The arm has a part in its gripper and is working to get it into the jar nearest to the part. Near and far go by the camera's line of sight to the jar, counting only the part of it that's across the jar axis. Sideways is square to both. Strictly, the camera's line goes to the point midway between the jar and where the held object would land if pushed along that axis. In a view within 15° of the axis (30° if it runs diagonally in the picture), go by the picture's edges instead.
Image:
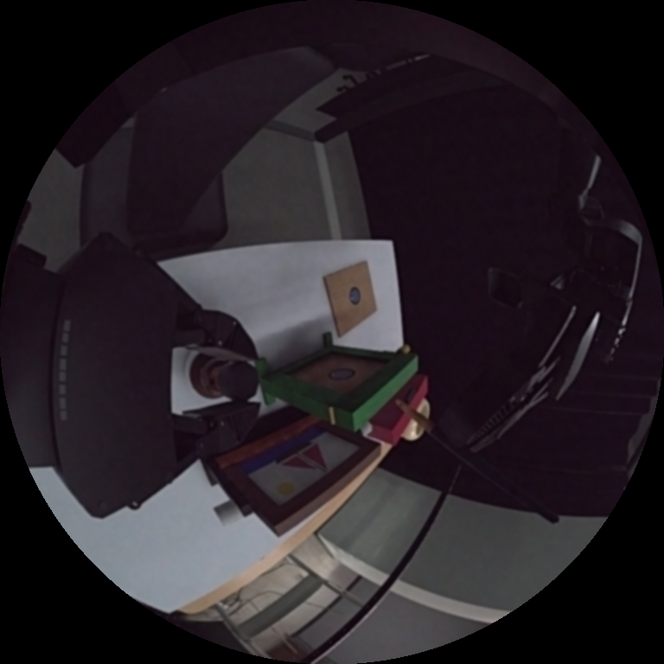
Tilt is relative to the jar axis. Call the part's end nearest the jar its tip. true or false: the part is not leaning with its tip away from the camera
true

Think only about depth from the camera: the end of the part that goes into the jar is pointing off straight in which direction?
Toward the camera

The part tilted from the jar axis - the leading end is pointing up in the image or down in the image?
down

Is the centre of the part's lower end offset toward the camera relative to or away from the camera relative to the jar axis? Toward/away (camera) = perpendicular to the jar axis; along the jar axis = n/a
toward

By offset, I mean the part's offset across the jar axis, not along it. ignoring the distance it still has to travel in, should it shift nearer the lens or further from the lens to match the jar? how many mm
further from the lens, 2.2 mm

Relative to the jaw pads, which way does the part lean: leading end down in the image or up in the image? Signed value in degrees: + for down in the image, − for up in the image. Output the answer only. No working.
0

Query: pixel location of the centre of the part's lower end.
(223, 380)

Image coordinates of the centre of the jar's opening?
(221, 378)

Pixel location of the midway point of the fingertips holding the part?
(246, 381)

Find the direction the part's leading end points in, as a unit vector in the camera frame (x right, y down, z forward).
[-0.91, 0.13, 0.40]

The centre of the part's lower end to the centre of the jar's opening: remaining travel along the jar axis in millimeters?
10.4 mm

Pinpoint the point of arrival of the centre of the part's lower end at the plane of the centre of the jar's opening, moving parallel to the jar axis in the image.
(219, 378)

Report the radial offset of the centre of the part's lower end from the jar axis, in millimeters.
2.3 mm
